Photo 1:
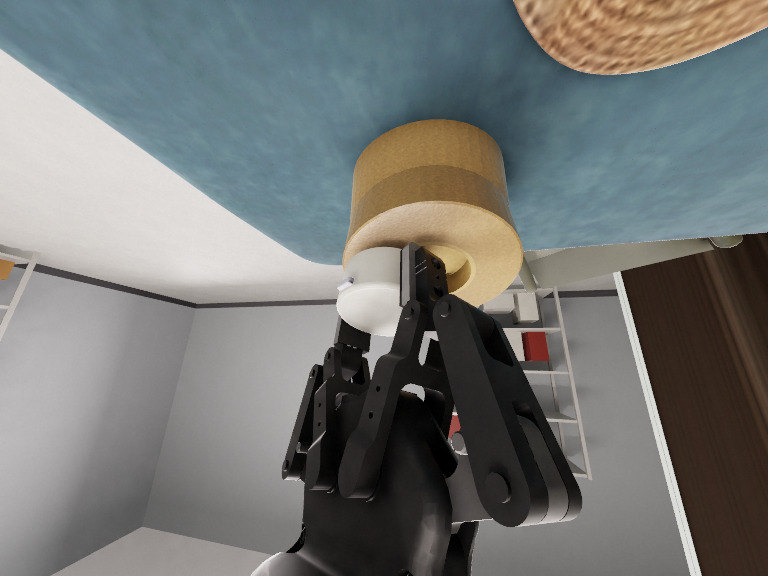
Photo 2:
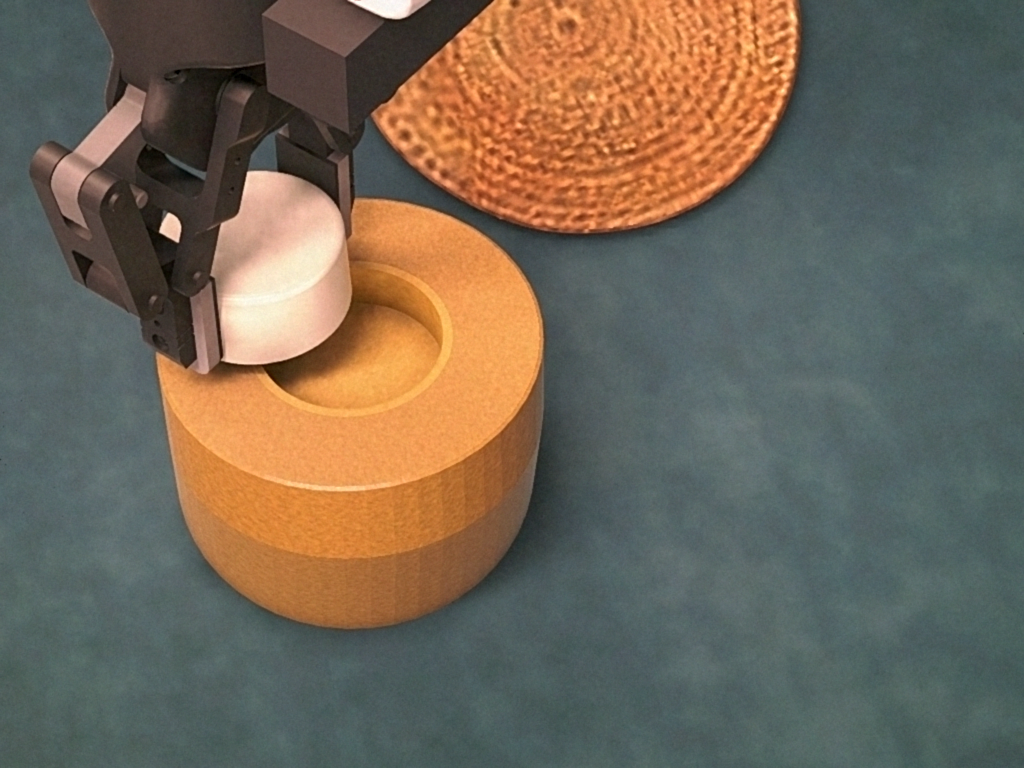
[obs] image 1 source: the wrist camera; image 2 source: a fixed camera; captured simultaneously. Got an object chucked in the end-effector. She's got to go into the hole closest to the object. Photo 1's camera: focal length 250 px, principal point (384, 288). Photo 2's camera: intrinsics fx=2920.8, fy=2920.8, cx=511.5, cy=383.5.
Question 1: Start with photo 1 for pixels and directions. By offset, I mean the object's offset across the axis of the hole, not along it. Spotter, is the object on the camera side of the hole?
Yes
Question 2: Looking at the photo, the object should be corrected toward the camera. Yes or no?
No
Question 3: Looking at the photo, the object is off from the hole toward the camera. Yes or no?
Yes
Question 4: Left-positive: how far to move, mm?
-25 mm
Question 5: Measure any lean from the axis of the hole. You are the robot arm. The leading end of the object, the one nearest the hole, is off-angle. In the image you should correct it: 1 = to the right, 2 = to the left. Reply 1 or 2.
2
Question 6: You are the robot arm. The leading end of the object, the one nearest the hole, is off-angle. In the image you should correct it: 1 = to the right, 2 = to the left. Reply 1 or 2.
2
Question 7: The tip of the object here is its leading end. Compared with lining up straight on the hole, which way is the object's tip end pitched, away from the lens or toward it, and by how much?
Away from the lens, 2°
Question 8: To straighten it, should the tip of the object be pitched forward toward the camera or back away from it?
The tip should be pitched forward toward the camera.
